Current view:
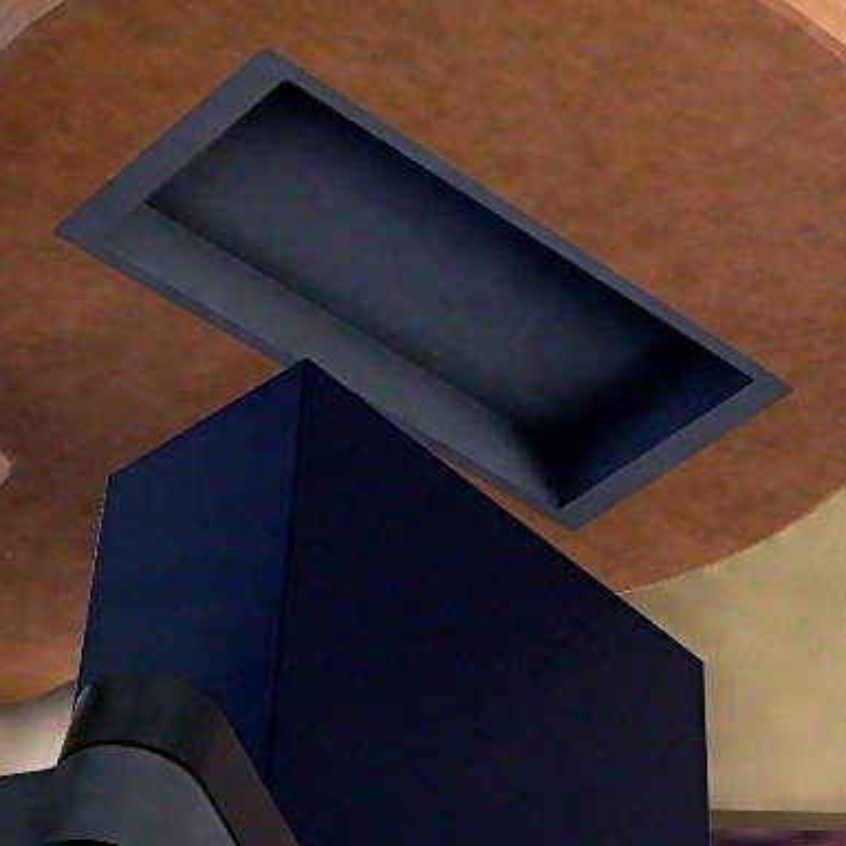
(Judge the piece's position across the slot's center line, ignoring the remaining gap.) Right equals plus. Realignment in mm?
1 mm
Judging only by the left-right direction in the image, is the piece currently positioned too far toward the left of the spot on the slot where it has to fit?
Yes
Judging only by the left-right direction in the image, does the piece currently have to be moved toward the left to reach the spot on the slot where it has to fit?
No
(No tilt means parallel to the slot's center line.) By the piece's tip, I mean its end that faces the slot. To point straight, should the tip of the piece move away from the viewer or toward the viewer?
toward
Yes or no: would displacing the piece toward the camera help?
Yes
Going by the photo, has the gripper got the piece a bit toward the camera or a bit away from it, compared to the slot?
A bit away from the camera, 19 mm.
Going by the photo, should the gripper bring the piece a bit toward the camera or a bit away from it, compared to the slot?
A bit toward the camera, 19 mm.
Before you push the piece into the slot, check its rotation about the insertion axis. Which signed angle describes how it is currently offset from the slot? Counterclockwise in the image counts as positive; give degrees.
-7°
